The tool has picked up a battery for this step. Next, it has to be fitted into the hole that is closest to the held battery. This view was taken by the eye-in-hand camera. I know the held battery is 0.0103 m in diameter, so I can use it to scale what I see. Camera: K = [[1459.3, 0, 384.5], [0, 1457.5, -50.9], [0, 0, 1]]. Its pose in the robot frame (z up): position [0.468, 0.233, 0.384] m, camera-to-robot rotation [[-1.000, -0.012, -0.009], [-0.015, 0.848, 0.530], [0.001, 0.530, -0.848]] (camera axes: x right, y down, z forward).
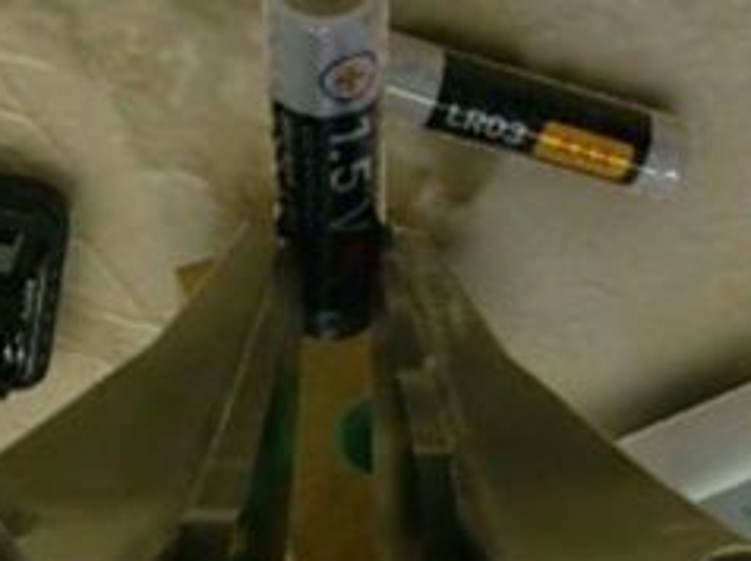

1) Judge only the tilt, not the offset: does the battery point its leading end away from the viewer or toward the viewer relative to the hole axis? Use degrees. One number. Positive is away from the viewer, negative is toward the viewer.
9
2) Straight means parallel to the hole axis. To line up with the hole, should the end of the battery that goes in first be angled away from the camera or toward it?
toward
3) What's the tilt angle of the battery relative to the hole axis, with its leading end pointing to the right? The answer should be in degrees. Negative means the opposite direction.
0
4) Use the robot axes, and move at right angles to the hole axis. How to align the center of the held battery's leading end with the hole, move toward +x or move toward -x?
-x
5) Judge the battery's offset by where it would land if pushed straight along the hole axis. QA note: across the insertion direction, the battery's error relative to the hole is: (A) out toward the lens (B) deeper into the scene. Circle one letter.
A
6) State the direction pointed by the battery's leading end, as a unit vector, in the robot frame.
[0.00, 0.99, -0.15]
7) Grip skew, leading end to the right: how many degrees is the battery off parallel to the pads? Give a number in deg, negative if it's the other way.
1
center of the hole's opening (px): (388, 435)
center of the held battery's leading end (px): (331, 301)
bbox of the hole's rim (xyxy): [338, 396, 437, 476]
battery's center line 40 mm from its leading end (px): (325, 12)
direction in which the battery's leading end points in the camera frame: [-0.01, 0.76, 0.65]
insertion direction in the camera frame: [-0.01, 0.85, 0.53]
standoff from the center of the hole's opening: 23 mm
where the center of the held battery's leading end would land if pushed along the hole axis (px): (332, 452)
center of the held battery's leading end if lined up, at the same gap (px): (391, 285)
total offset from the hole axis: 6 mm
